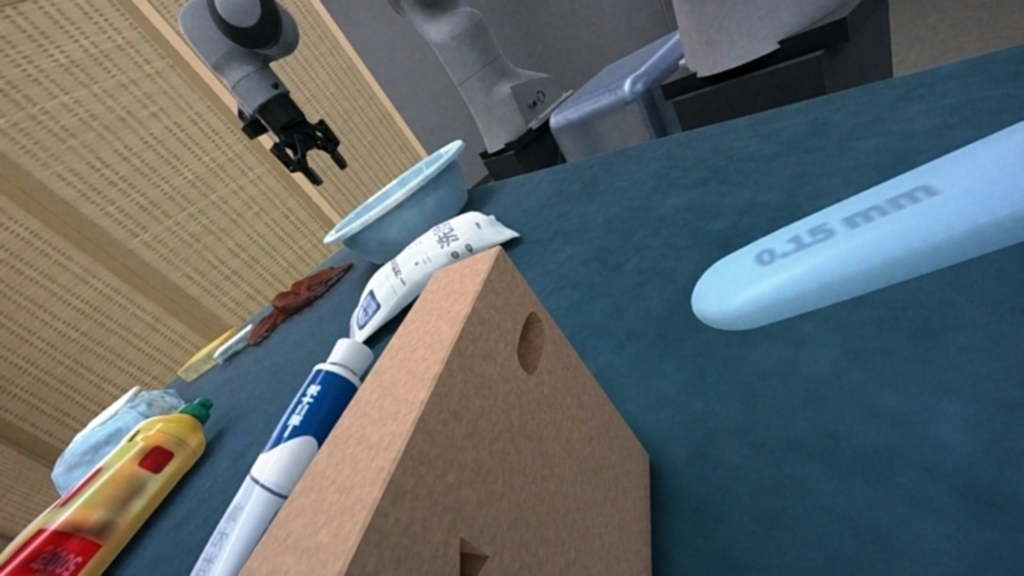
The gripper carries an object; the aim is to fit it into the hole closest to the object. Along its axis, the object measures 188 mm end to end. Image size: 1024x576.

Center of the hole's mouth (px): (532, 341)
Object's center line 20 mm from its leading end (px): (832, 257)
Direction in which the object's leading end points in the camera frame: [-0.71, 0.40, 0.58]
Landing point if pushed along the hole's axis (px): (532, 344)

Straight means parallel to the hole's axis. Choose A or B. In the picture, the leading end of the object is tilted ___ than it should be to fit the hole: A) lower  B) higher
A

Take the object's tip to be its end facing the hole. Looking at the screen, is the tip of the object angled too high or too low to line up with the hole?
Too low

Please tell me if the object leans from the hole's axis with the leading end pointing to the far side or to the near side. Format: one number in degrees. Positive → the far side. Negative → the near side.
6

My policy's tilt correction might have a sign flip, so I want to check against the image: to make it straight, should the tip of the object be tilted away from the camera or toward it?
The tip should be tilted toward the camera.
